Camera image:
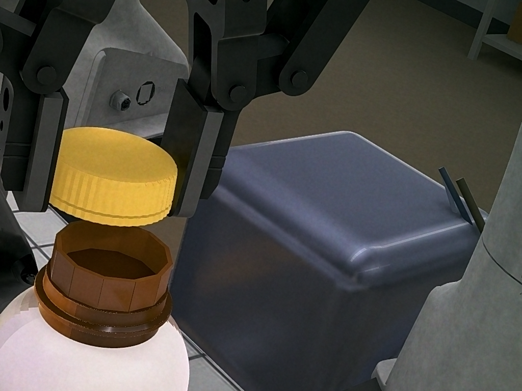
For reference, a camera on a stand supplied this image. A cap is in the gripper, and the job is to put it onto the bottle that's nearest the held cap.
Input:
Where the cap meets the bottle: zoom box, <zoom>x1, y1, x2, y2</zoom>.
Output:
<zoom>0, 120, 230, 350</zoom>
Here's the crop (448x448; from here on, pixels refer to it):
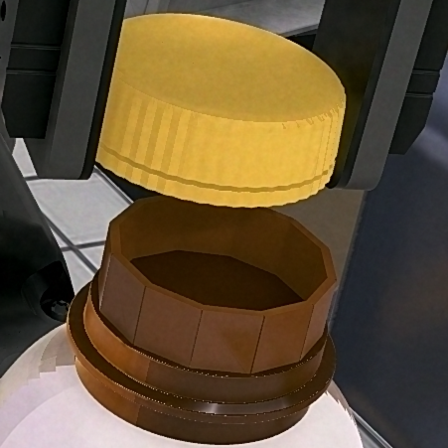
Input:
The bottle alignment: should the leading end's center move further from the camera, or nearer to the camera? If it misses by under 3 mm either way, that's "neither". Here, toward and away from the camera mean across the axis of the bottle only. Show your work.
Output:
Leading end at (203, 145), bottle at (223, 250)
Gap along the axis ≈ 8.8 mm
Pushed straight on, it lands at (192, 194)
Its miss has a component of 47.9 px further from the camera
Scale that way ≈ 3.28 px/mm
Offset = 47.9 / 3.28 = 14.6 mm
Final answer: nearer
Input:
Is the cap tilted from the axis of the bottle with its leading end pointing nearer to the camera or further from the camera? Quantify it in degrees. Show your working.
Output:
If it were straight, the cap would be seen about 63° from end-on
It's seen about 65° from end-on
Its rear end leans 65 - 63 = 2° further from the camera, so its leading end points nearer to the camera
Final answer: nearer, 2°
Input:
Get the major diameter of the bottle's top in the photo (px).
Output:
232 px
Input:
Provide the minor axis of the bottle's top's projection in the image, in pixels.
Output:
115 px
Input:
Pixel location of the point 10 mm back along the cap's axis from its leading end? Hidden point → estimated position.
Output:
(216, 85)
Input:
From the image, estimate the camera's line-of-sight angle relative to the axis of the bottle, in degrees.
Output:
60°
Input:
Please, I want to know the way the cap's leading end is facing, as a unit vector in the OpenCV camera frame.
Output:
[-0.25, 0.89, 0.39]
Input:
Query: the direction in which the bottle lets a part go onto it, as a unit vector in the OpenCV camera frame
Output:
[-0.26, 0.87, 0.43]
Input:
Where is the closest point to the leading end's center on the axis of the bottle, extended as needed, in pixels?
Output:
(235, 199)
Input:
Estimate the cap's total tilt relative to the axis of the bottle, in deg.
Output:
2°
